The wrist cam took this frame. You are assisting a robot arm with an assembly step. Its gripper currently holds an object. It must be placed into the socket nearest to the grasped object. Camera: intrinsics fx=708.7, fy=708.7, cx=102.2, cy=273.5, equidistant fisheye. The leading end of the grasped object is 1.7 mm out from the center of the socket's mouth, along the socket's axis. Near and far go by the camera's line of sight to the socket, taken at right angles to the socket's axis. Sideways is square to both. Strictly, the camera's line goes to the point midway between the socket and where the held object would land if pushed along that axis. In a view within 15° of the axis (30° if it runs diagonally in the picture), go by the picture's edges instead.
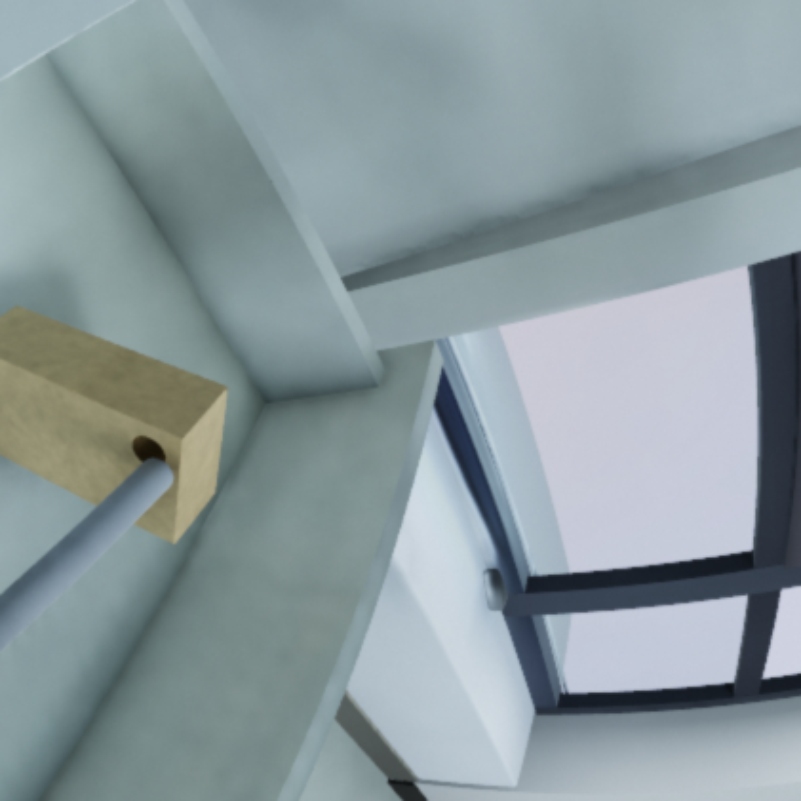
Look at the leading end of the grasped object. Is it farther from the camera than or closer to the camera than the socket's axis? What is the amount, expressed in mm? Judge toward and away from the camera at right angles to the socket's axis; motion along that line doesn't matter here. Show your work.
Leading end at (161, 469), socket at (148, 452)
Gap along the axis ≈ 1.7 mm
Pushed straight in, it lands at (164, 466)
Its miss has a component of 0.4 px farther from the camera
Scale that way ≈ 1.98 px/mm
Offset = 0.4 / 1.98 = 0.2 mm
So: 0.2 mm farther

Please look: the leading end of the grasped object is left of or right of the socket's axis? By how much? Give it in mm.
6.6 mm right

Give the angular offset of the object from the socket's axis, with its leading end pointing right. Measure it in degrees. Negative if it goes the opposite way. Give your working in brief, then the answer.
Leading end at (161, 469)
50 mm back along its center line: (53, 574)
If it were straight, that would be at (63, 577)
The difference has a component of 9.0 px left
At about 3.67 px/mm, that's 9.0 / 3.67 = 2.5 mm
Its rear end leans asin(2.5 / 50) = 3° that way, so its leading end points right
So: 3

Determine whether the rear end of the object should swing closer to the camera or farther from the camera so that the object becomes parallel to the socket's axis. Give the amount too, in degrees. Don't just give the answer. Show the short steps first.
If it were straight, the object would be seen about 52° from end-on
It's seen about 56° from end-on
Its rear end leans 56 - 52 = 4° farther from the camera, so its leading end points closer to the camera
So: 4° closer
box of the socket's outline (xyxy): [132, 435, 165, 467]
